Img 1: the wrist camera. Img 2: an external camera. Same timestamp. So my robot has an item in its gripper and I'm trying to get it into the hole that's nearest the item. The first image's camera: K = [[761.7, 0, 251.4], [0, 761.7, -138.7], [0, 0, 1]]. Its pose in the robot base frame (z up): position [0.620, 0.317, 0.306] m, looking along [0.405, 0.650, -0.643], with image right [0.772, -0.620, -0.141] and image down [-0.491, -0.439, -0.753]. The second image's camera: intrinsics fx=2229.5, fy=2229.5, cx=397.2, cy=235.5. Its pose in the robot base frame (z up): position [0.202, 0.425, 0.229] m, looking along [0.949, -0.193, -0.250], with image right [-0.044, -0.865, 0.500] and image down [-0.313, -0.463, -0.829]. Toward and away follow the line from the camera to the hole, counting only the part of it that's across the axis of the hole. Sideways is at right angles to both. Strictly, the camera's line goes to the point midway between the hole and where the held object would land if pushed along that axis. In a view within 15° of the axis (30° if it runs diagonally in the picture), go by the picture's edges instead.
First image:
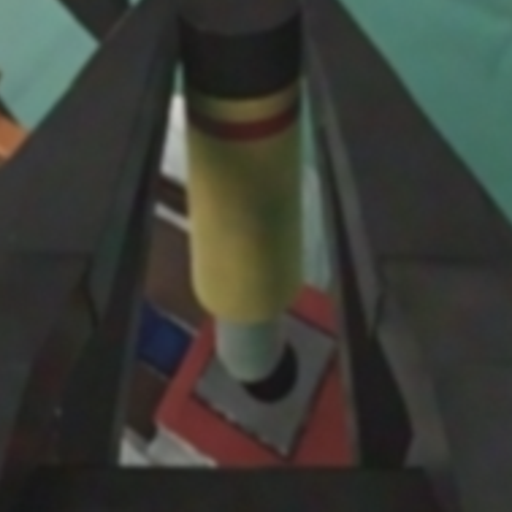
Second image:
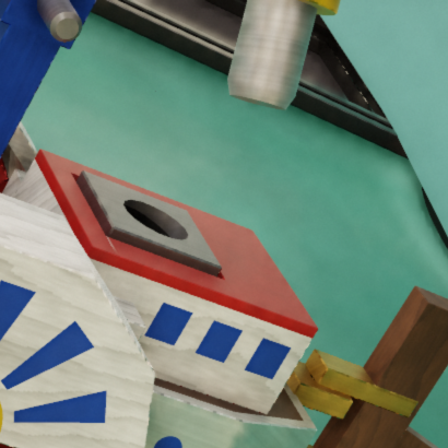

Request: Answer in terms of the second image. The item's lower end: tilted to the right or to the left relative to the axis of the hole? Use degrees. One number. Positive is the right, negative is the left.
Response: 15
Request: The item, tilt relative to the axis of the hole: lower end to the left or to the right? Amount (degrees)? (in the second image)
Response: Right, 15 degrees
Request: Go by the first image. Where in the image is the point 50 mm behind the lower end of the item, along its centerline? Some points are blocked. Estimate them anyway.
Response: (244, 156)
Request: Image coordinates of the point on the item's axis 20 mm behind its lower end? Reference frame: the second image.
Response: (282, 5)
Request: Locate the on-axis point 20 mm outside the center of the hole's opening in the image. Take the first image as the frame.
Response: (257, 338)
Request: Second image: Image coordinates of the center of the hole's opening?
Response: (155, 219)
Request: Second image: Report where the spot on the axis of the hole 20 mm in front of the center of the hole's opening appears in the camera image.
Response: (202, 137)
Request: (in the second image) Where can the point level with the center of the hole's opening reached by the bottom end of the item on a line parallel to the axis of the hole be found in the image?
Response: (179, 238)
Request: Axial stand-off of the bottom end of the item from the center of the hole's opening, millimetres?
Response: 33 mm
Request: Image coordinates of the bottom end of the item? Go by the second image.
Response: (257, 102)
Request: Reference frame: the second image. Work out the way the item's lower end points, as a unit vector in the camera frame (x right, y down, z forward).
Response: [-0.24, 0.97, -0.03]
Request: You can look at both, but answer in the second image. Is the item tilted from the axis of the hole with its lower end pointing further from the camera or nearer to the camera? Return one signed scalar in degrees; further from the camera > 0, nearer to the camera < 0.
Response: -18
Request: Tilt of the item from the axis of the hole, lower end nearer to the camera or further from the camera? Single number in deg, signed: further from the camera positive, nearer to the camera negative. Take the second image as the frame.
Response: -18
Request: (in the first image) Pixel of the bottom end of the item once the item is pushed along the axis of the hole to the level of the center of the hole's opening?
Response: (270, 401)
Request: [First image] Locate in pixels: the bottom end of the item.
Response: (251, 354)
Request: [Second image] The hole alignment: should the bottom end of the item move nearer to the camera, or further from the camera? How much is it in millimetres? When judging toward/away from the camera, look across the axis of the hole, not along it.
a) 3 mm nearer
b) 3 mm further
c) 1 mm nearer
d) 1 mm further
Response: b
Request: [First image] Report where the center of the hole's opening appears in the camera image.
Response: (268, 367)
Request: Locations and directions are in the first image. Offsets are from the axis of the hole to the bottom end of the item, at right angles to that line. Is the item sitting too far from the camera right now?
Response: No
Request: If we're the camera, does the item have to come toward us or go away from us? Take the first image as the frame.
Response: away from us
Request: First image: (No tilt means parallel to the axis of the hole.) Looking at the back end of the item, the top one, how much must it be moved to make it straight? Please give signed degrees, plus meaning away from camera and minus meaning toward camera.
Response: -18°
